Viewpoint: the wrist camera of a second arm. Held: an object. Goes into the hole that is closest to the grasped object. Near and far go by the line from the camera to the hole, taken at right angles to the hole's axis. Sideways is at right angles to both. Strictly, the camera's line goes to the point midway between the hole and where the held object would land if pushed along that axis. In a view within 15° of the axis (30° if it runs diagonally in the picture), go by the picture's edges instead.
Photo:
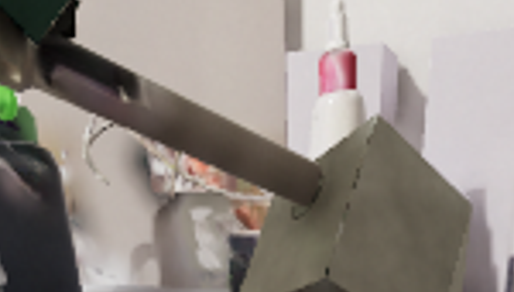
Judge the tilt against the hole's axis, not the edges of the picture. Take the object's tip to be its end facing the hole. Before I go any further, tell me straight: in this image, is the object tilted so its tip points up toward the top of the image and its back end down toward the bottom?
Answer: Yes

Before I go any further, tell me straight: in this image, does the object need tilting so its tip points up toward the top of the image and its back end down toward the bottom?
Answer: No

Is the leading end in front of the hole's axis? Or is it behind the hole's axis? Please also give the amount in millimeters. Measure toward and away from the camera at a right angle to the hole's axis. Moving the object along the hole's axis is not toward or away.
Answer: Hard to tell from this view: probably between 15.0 mm in front and 1.0 mm behind. I'd look again from closer, or from another side.
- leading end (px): (309, 184)
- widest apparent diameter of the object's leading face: 47 px
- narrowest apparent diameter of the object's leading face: 17 px
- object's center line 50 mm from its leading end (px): (183, 125)
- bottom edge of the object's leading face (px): (300, 206)
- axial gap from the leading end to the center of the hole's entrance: 4.4 mm
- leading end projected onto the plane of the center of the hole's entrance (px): (318, 191)
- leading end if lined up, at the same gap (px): (298, 189)
